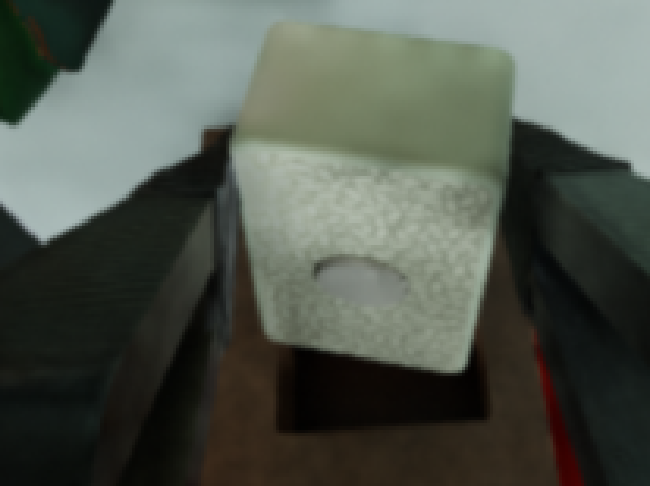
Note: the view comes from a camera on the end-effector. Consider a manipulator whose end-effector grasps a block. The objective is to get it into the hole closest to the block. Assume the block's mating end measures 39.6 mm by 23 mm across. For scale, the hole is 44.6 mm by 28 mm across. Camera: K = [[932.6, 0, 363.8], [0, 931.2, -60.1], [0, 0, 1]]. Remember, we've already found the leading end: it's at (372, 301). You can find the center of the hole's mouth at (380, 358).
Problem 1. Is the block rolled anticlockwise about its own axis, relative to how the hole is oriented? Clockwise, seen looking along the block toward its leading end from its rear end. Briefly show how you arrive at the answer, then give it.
Across its leading end, its midline runs from (282, 285) to (465, 317)
Matched to the hole, that would run from (279, 305) to (465, 296)
So it's rolled about 13° clockwise
Answer: No
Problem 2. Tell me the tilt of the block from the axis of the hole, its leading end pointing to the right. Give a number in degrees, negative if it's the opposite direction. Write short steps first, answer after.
Leading end at (372, 301)
50 mm back along its center line: (368, 170)
If it were straight, that would be at (349, 152)
The difference has a component of 16.1 px to the right
At about 6.2 px/mm, that's 16.1 / 6.2 = 2.6 mm
Its rear end leans asin(2.6 / 50) = 3° that way, so its leading end points to the left
Answer: -3
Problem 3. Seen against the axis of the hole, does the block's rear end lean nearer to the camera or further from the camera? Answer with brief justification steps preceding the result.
Leading end at (372, 301)
50 mm back along its center line: (368, 170)
If it were straight, that would be at (349, 152)
The difference has a component of 20.3 px nearer to the camera
At about 5.2 px/mm, that's 20.3 / 5.2 = 3.9 mm
Its rear end leans asin(3.9 / 50) = 4° that way, so its leading end points further from the camera
Answer: Nearer
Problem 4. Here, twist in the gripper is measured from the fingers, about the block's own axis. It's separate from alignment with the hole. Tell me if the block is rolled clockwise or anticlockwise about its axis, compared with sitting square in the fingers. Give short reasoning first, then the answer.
Across its leading end, its midline runs from (282, 285) to (465, 317)
Square in the fingers, that would run from (279, 306) to (465, 296)
So it's rolled about 13° clockwise
Answer: Clockwise
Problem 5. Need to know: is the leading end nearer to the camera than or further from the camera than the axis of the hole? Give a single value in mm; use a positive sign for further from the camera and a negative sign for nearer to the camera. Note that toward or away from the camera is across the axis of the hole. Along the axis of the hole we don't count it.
0.3
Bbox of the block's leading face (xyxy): [267, 232, 471, 377]
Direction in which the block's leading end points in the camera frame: [0.02, 0.70, 0.72]
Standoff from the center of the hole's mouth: 25.1 mm
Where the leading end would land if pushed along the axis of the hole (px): (381, 357)
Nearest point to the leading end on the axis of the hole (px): (371, 302)
